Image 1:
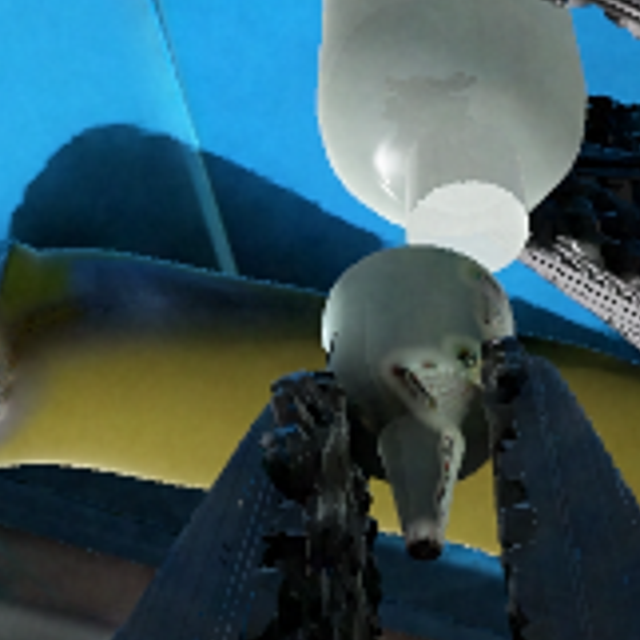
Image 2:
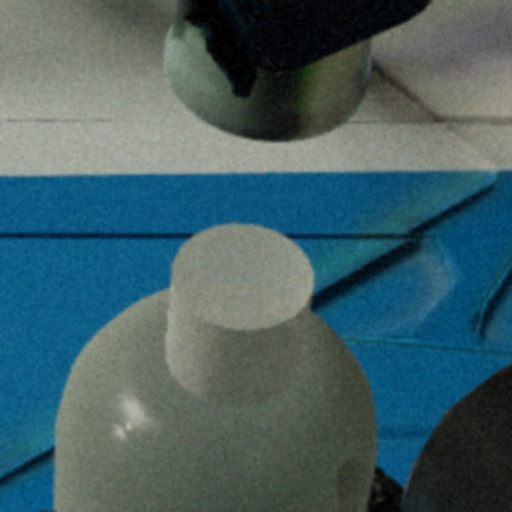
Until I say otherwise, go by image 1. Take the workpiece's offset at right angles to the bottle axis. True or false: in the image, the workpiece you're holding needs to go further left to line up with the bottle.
False
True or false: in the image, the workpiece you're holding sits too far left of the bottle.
True
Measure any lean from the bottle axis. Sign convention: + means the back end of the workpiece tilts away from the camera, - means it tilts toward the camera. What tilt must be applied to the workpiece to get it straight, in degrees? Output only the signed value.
+4
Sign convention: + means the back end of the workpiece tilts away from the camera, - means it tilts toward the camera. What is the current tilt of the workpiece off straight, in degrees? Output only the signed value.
-4
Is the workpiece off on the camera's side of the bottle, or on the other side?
the camera's side
